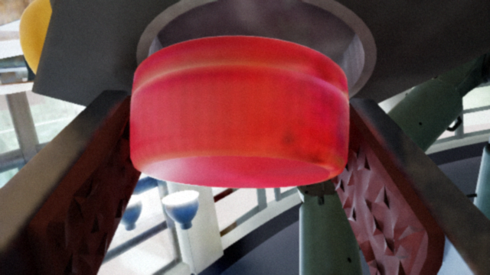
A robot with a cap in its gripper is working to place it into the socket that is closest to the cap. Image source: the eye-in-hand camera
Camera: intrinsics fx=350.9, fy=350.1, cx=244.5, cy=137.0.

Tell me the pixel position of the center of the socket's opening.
(255, 75)
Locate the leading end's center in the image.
(240, 91)
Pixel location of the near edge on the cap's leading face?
(238, 33)
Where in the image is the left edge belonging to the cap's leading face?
(138, 89)
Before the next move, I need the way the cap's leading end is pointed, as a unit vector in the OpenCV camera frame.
[0.02, -0.96, 0.27]
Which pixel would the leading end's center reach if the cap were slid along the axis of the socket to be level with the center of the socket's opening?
(241, 75)
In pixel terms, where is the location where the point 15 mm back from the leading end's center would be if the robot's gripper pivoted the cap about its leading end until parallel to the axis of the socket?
(239, 161)
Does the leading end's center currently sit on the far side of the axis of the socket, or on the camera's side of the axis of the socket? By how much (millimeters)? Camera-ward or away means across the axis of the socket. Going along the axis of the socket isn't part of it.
Camera's side, 0.1 mm
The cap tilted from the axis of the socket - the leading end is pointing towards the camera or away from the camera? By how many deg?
Towards, 7.7°
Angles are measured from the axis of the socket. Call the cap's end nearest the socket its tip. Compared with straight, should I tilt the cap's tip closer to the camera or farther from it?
Farther from the camera.
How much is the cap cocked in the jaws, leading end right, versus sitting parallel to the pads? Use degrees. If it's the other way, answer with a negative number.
-0.2
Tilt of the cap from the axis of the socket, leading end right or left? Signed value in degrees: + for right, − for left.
0.4
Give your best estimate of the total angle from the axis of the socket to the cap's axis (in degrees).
7.7°
